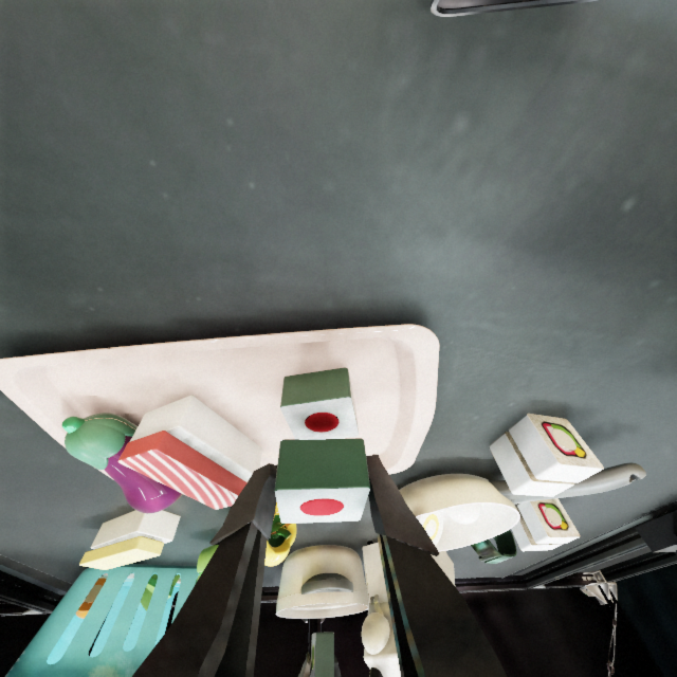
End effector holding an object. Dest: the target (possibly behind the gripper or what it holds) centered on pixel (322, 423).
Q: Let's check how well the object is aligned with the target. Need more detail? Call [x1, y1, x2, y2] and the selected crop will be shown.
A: [210, 330, 410, 530]
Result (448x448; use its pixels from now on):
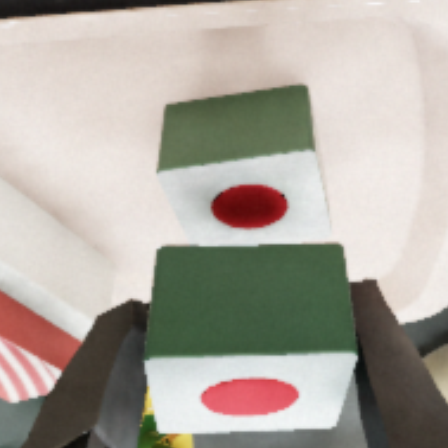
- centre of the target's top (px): (249, 208)
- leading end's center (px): (249, 288)
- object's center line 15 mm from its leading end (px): (249, 362)
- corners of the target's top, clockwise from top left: (152, 173), (316, 149), (334, 239), (194, 258)
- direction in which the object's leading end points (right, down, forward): [-0.05, -0.65, 0.76]
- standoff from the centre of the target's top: 21 mm
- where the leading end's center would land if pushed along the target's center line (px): (248, 201)
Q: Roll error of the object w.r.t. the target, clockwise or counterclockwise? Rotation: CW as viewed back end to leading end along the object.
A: clockwise
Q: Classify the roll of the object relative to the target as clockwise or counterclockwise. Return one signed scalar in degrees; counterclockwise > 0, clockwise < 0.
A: -12
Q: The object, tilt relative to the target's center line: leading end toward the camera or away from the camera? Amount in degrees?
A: 0°
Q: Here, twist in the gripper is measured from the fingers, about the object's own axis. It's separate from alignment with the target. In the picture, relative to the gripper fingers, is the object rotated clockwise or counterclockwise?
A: It's rotated clockwise.
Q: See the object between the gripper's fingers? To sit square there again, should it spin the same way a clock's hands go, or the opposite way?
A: It should spin the opposite way to a clock's hands, by 7°.
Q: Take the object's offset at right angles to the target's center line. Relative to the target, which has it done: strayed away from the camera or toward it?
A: toward
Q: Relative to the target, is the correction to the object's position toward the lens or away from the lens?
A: Away from the lens
